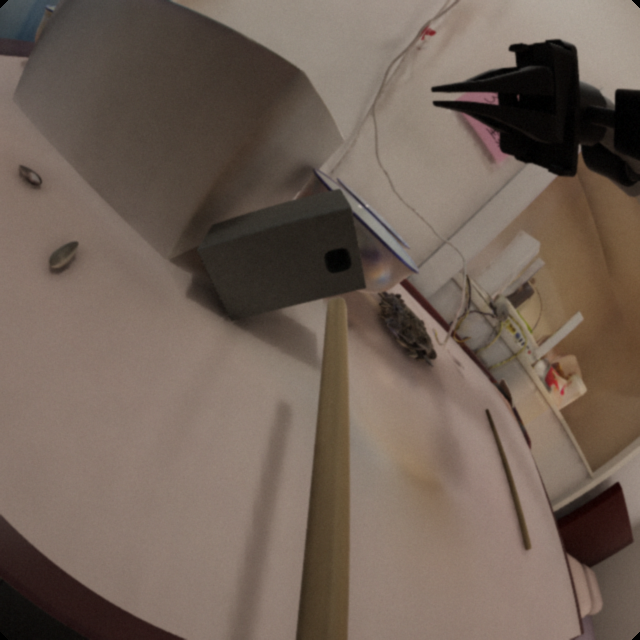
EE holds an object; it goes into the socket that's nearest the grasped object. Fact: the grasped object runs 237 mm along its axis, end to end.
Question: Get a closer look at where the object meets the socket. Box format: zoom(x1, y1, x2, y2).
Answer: zoom(230, 220, 400, 390)
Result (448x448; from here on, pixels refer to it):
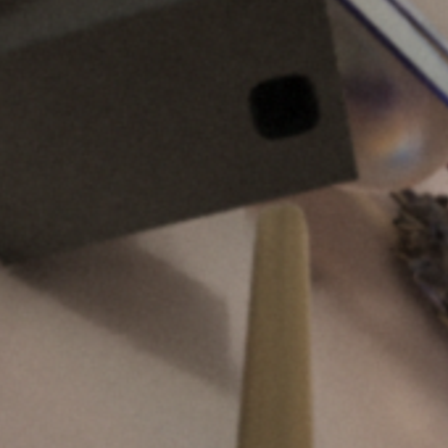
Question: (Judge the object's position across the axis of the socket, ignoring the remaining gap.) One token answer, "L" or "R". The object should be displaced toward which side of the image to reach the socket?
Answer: R
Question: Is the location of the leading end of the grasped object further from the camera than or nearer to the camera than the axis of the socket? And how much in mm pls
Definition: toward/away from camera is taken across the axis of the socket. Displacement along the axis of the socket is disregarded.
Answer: further, 0.4 mm
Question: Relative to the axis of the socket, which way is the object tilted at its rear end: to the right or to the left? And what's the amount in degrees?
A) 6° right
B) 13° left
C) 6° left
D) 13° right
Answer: C
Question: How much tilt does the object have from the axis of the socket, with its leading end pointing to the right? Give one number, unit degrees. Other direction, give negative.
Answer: +6
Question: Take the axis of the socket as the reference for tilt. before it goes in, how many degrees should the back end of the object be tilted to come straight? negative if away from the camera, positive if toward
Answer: -10°
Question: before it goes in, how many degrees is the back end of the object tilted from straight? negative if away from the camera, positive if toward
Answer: +10°
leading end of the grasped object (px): [282, 222]
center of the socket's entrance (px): [284, 107]
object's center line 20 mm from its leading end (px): [280, 298]
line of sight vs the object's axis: 27°
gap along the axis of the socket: 32.1 mm
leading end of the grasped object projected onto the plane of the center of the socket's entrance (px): [258, 116]
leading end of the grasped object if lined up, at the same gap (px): [315, 212]
